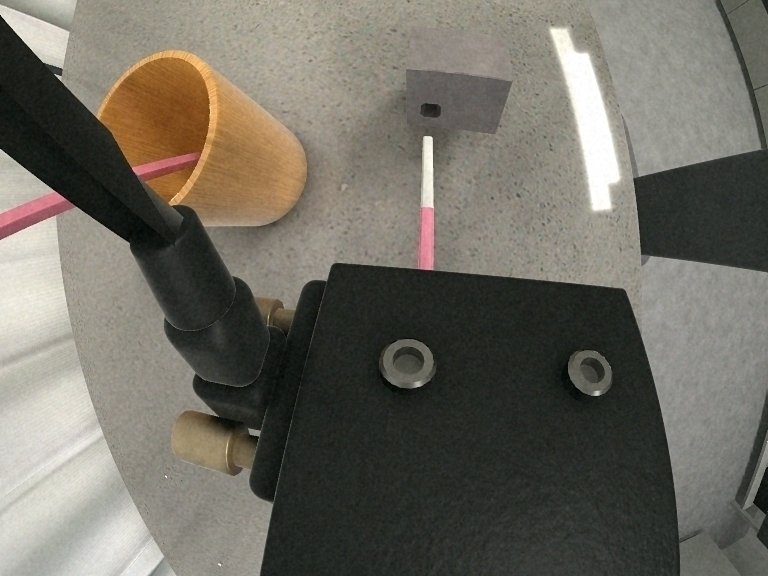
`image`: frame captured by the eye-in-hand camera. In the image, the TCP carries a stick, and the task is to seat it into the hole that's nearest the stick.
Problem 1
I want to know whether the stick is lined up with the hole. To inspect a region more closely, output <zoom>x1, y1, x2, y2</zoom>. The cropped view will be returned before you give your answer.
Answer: <zoom>350, 50, 490, 190</zoom>
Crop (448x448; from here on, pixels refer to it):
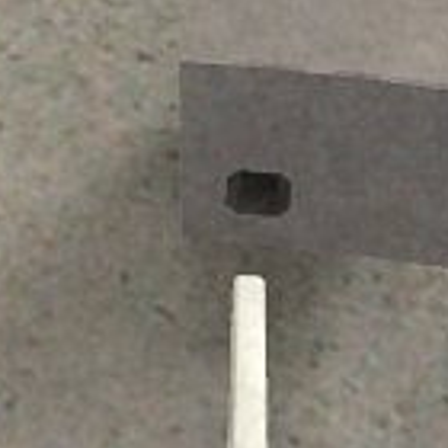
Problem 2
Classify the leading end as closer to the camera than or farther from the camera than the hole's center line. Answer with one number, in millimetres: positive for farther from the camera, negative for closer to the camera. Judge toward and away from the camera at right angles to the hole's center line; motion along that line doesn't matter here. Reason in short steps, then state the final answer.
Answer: Leading end at (248, 281), hole at (258, 193)
Gap along the axis ≈ 24.1 mm
Pushed straight in, it lands at (257, 171)
Its miss has a component of 22.6 px closer to the camera
Scale that way ≈ 4.01 px/mm
Offset = 22.6 / 4.01 = 5.6 mm
Final answer: -5.6
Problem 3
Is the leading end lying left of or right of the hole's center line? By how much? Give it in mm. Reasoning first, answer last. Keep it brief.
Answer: Leading end at (248, 281), hole at (258, 193)
Gap along the axis ≈ 24.1 mm
Pushed straight in, it lands at (257, 171)
Its miss has a component of 2.2 px left
Scale that way ≈ 6.07 px/mm
Offset = 2.2 / 6.07 = 0.4 mm
Final answer: left, 0.4 mm
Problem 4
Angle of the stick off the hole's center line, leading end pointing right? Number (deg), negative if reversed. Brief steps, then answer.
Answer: Leading end at (248, 281)
20 mm back along its center line: (247, 389)
If it were straight, that would be at (239, 387)
The difference has a component of 8.8 px right
At about 6.95 px/mm, that's 8.8 / 6.95 = 1.3 mm
Its rear end leans asin(1.3 / 20) = 4° that way, so its leading end points left
Final answer: -4
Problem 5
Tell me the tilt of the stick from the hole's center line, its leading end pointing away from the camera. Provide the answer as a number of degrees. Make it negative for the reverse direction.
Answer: -1
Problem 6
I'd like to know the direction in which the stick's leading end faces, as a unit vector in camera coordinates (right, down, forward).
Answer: [0.06, -0.97, 0.24]
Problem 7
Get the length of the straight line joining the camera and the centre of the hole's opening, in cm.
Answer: 20.2 cm
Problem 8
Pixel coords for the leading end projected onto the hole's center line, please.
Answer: (248, 303)
